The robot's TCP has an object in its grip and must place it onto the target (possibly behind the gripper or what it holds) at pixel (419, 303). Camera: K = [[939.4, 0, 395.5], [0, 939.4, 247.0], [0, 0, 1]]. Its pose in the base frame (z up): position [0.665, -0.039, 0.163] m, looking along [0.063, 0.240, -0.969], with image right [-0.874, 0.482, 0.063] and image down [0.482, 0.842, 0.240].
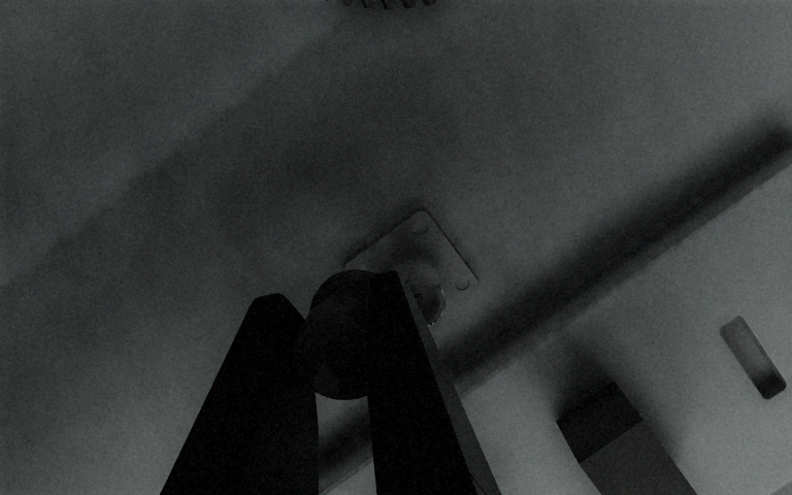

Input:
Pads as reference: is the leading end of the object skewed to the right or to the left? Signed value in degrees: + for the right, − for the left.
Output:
0
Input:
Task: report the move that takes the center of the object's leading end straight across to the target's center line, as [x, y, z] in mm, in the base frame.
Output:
[-8.4, 4.0, 0.0]
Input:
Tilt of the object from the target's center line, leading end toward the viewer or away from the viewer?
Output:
Toward
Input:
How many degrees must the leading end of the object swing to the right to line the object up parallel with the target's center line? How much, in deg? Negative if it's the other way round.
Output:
-14
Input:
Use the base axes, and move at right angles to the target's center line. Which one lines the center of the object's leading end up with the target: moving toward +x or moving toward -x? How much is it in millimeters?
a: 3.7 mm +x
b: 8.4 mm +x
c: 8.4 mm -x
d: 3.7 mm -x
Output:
c
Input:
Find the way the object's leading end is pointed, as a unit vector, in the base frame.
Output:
[-0.26, -0.01, -0.96]
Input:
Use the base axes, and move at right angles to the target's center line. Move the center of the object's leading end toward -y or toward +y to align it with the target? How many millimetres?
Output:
+y, 4.0 mm
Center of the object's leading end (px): (360, 312)
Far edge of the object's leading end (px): (369, 355)
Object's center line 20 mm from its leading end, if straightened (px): (364, 358)
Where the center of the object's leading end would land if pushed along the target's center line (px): (359, 307)
